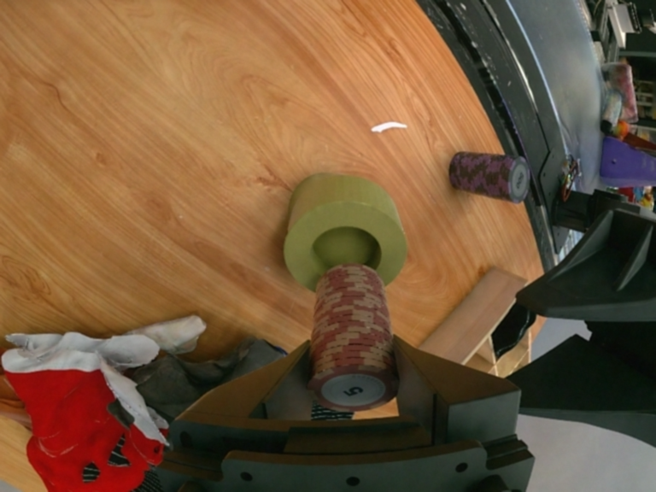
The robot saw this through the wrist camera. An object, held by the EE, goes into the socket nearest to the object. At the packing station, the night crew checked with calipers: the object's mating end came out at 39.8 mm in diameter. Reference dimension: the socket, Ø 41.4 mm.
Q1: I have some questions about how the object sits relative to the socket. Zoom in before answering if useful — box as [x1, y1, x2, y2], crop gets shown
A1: [210, 150, 490, 430]
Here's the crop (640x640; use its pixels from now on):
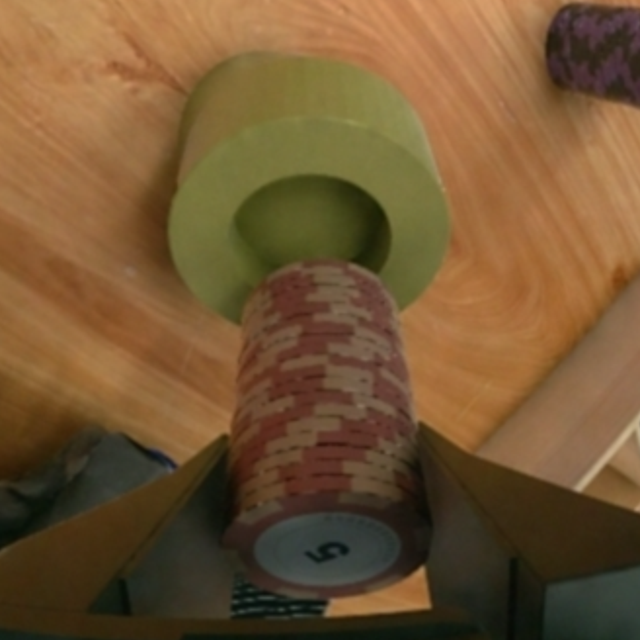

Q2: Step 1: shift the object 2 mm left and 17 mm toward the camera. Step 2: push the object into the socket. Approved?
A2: Not yet. Tilt the object's rear end 6° away from the camera, pivoting on its leading end. Then make that move, and push it straight in.
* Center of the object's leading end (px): [320, 322]
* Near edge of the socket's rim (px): [306, 173]
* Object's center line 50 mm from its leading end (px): [325, 483]
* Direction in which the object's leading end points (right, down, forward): [0.04, -0.52, 0.86]
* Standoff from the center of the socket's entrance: 11 mm
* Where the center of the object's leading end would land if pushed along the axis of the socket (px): [319, 293]
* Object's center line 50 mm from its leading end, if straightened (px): [326, 496]
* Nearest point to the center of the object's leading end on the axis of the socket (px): [310, 273]
